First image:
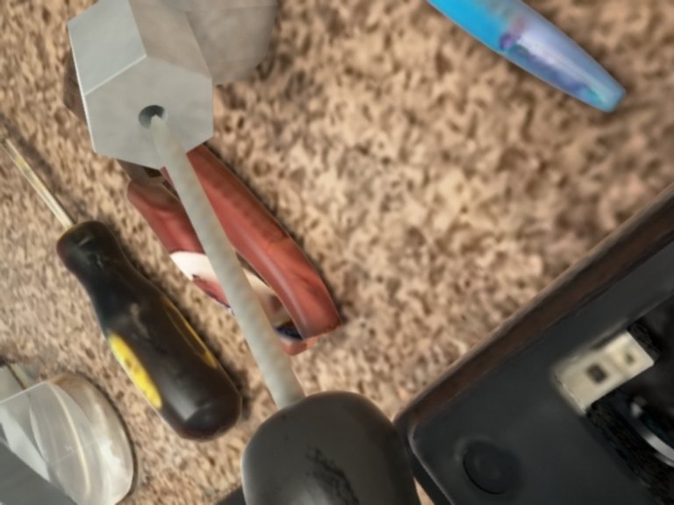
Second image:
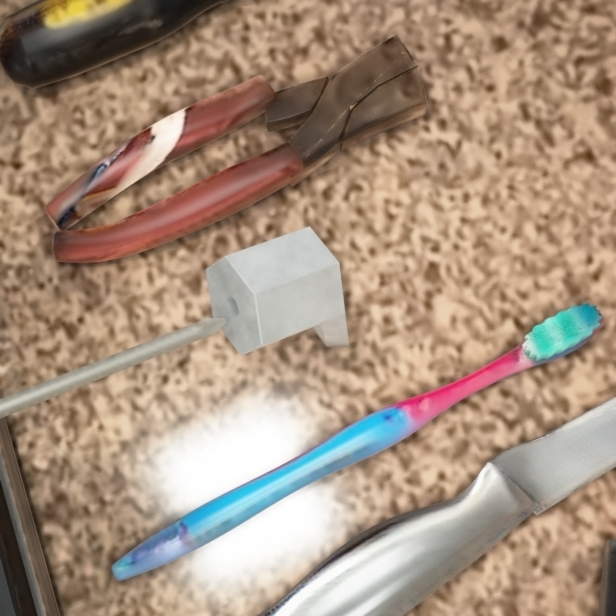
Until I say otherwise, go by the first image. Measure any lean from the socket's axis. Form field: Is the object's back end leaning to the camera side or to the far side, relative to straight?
The back end leans 4° to the far side.
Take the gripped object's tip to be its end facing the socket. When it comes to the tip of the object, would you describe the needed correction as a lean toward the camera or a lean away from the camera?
Away
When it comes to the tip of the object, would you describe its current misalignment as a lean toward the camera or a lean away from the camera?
Toward
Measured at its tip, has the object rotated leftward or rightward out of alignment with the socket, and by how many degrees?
Leftward, 6°
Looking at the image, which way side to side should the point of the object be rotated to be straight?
Right
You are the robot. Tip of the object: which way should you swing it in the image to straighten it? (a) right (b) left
a
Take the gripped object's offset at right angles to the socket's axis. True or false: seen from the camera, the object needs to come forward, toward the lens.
False
